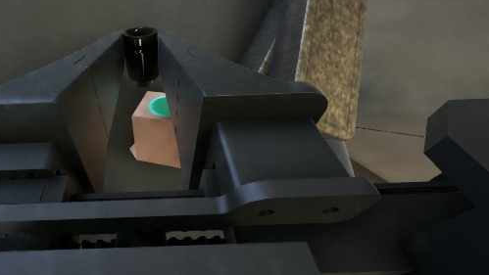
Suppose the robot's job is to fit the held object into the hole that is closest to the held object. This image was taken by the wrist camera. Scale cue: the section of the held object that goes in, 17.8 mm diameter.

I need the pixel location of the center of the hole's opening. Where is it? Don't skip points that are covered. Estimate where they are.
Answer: (167, 105)

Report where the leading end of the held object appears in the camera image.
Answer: (144, 83)

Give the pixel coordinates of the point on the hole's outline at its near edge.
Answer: (168, 114)

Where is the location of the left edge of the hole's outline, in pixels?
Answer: (151, 106)

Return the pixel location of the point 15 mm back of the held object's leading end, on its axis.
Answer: (142, 58)

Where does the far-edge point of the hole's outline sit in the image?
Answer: (166, 97)

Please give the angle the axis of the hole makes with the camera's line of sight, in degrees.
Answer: 57°

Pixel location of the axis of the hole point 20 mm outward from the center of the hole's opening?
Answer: (166, 74)

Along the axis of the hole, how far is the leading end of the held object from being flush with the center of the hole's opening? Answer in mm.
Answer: 16.8 mm

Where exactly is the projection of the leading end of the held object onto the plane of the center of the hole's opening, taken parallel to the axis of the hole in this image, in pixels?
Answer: (146, 109)

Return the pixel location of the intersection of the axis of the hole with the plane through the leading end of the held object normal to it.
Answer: (166, 79)

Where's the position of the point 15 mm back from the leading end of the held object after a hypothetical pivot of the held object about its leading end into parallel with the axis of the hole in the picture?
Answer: (142, 58)

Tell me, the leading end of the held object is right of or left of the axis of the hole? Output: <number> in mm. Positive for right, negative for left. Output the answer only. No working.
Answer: -12.2

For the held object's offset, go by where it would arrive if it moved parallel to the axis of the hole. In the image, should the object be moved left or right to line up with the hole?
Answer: Right
